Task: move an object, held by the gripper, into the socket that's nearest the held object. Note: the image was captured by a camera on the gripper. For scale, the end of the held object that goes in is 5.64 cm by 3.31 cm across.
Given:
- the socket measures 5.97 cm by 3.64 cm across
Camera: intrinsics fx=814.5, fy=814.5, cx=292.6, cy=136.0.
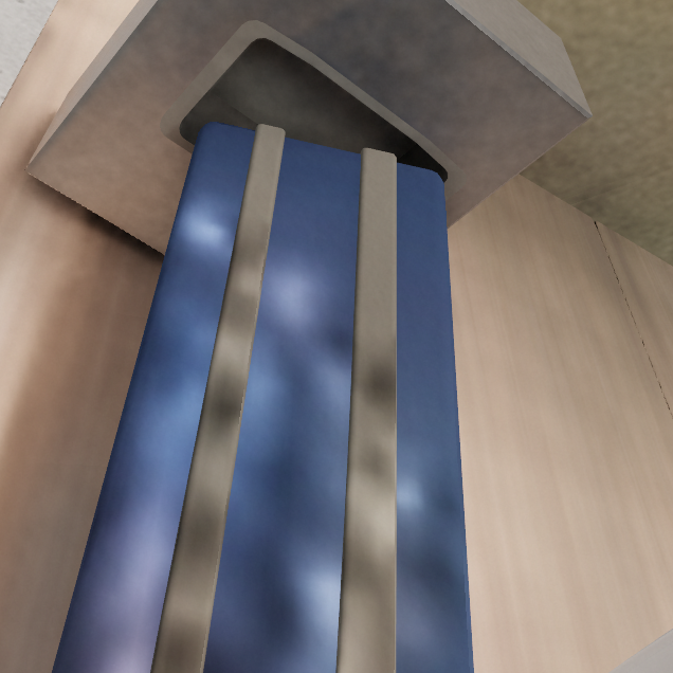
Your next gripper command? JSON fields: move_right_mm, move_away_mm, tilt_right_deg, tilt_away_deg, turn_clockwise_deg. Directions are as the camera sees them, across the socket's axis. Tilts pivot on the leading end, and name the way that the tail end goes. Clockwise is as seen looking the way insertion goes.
{"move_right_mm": 0.2, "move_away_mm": -3.2, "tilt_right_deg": 1, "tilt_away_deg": -7, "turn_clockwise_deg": 26}
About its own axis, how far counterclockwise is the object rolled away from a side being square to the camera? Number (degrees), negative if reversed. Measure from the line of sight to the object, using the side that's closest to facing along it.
-9
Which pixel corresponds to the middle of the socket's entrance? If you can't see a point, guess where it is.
[314, 151]
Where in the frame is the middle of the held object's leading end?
[311, 186]
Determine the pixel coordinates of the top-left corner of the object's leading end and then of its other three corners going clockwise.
[205, 109], [446, 164], [402, 253], [187, 206]
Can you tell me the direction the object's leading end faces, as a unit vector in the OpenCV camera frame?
[0.09, -0.67, 0.74]
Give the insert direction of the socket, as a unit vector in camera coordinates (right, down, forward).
[0.07, -0.57, 0.82]
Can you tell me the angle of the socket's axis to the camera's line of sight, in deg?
36
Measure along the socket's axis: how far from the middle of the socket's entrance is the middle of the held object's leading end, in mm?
9.3 mm
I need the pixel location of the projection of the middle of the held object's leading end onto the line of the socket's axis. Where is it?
[312, 175]
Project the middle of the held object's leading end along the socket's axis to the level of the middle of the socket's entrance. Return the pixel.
[313, 162]
